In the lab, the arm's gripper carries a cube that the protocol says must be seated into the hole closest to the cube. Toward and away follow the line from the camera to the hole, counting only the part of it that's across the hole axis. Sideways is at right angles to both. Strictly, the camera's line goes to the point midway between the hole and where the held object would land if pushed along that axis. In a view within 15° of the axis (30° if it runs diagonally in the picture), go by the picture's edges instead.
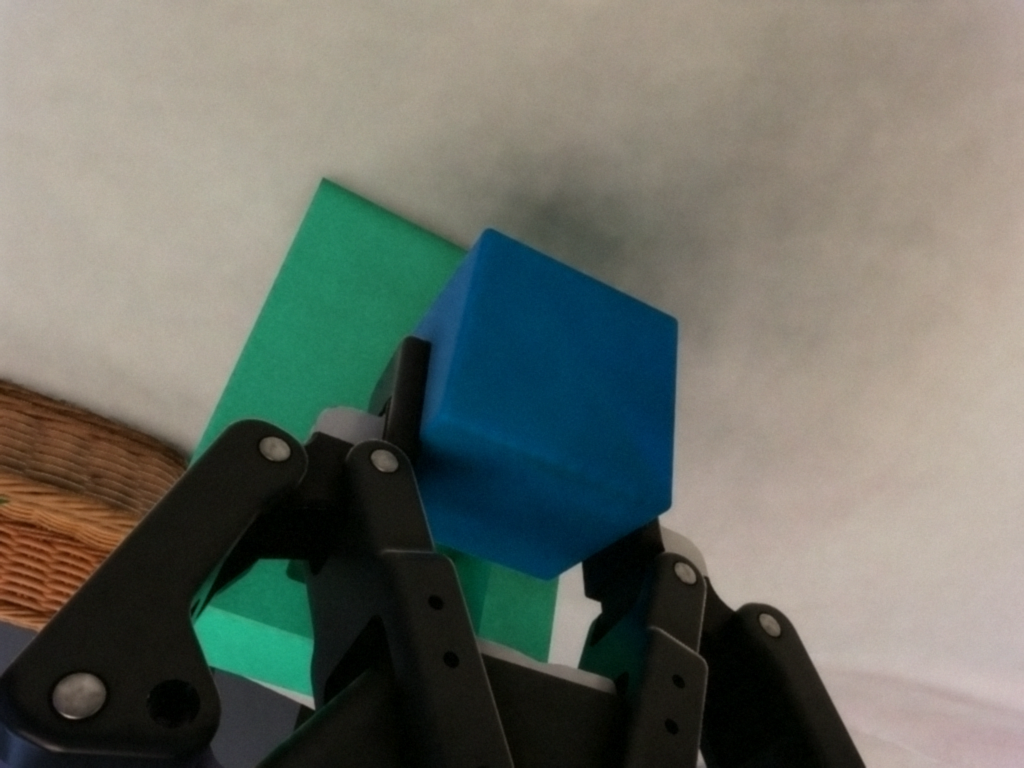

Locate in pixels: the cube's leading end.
(473, 459)

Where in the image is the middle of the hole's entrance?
(408, 519)

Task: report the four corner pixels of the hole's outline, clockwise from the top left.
(344, 403), (508, 472), (476, 643), (284, 576)

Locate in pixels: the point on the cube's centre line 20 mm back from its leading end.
(510, 424)

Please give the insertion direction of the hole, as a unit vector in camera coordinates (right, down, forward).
[-0.47, 0.47, 0.74]

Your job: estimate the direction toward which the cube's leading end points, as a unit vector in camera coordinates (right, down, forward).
[-0.46, 0.47, 0.76]

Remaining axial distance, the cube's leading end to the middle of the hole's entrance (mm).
32 mm

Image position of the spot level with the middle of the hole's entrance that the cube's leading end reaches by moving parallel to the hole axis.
(422, 507)

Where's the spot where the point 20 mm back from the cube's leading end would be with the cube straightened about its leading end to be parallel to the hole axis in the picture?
(511, 423)

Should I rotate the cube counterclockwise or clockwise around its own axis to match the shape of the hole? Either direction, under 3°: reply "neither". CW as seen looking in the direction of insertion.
neither

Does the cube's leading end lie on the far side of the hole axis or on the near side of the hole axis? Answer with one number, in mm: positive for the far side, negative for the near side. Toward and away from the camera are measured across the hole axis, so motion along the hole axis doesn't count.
+6

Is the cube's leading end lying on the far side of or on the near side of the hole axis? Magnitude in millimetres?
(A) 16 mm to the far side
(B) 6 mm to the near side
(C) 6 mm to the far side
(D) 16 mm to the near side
C

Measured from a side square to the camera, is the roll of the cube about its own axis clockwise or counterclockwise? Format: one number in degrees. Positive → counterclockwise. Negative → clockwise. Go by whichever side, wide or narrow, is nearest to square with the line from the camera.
+30
